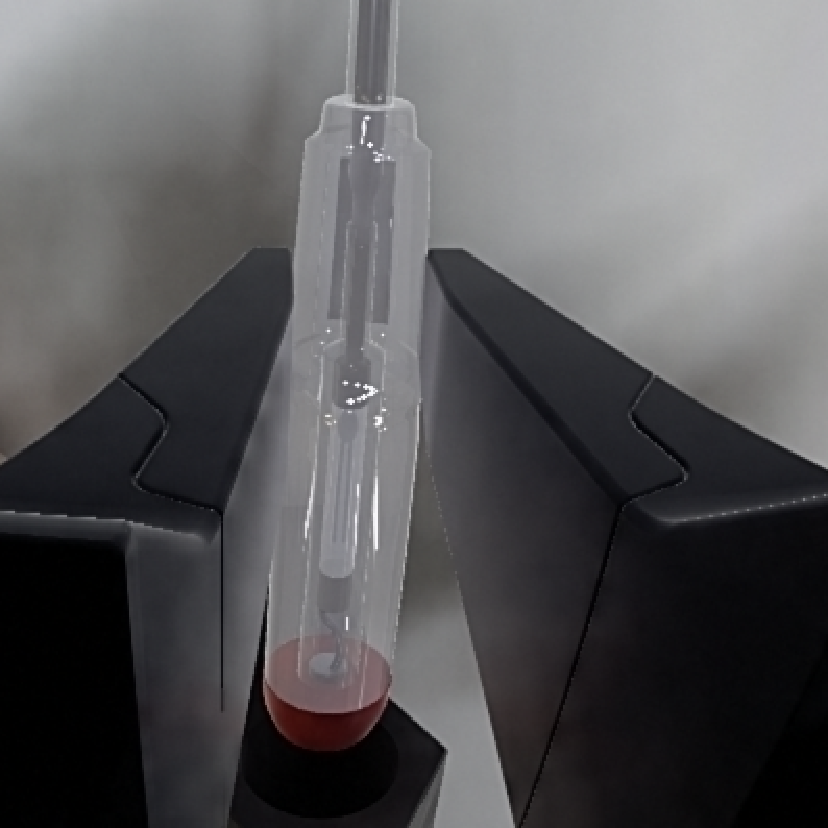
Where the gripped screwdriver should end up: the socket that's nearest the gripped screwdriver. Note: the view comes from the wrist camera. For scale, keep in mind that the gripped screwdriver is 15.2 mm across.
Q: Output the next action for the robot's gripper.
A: Swing the gripped screwdriver's tail end 5° toward the camera, pivoting on its leading end. Then push it straight in.
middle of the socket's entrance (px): x=319, y=758
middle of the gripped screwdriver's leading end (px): x=322, y=722
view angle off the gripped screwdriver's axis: 46°
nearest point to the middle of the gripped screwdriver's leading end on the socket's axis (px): x=322, y=724
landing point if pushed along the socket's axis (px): x=320, y=755
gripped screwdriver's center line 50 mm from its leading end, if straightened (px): x=344, y=390
